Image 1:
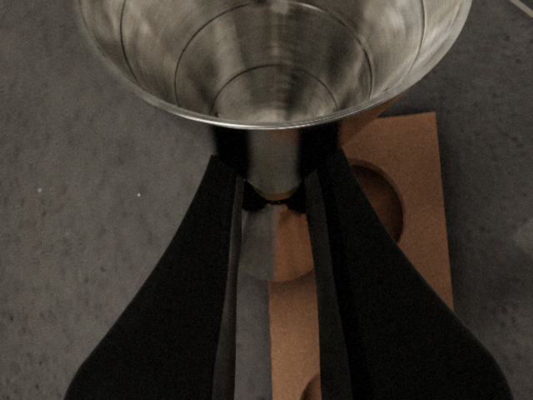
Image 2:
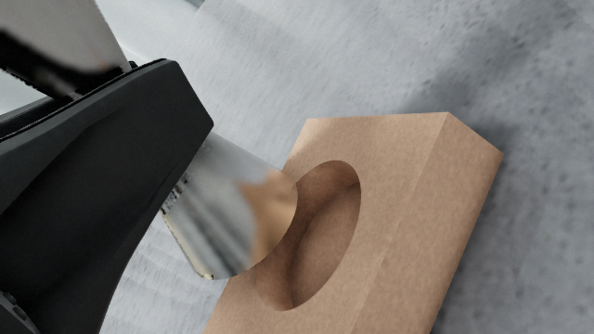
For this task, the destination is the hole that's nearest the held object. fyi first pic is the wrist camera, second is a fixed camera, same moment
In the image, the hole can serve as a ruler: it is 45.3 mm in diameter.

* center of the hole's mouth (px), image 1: [344, 214]
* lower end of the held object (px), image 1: [276, 227]
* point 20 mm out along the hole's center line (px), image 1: [340, 210]
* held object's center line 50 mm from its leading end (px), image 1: [275, 174]
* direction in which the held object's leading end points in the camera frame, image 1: [0.03, 0.35, 0.94]
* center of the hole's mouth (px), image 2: [304, 232]
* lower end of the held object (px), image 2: [241, 221]
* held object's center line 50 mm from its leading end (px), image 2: [129, 111]
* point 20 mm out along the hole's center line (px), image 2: [245, 201]
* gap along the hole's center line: 7 mm
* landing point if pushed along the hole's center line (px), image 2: [260, 231]
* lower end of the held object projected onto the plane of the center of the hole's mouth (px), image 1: [281, 228]
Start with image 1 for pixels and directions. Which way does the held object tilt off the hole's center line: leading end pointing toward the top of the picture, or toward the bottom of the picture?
down
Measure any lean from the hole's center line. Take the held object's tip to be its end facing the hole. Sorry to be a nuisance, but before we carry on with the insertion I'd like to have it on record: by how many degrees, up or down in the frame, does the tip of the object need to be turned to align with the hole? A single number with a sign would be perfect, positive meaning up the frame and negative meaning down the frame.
+14°
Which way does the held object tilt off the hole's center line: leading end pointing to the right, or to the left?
left
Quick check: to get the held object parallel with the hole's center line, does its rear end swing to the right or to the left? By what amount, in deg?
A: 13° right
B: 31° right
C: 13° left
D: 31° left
C
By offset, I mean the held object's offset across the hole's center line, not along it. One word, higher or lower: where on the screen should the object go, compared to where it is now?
higher
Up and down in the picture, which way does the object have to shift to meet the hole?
Up
